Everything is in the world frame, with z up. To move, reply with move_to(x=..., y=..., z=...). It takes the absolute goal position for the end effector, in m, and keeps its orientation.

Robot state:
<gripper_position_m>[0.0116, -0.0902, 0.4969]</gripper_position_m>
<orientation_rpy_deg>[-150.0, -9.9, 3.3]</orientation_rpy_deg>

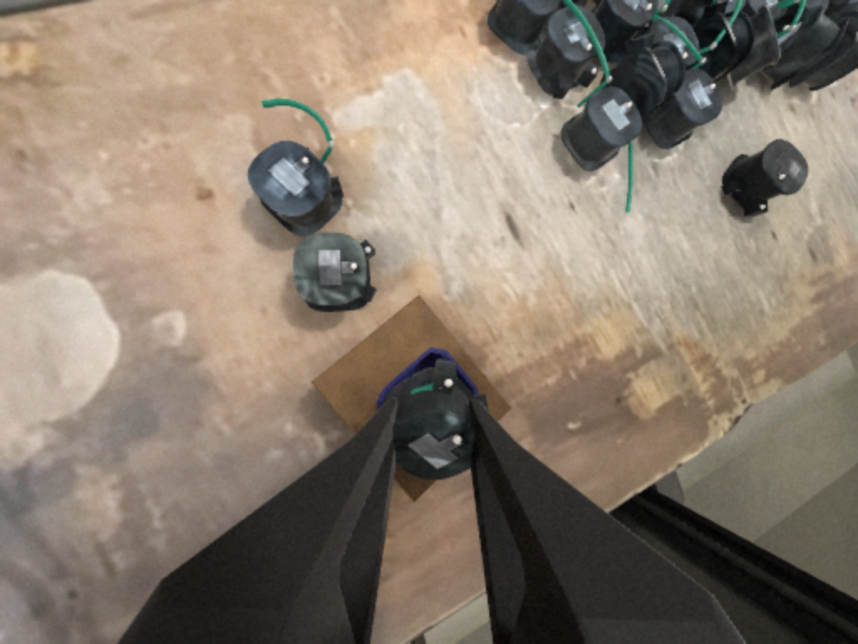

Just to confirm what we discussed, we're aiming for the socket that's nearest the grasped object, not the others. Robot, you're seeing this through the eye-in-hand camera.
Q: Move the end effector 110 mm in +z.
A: move_to(x=0.0116, y=-0.0902, z=0.6069)
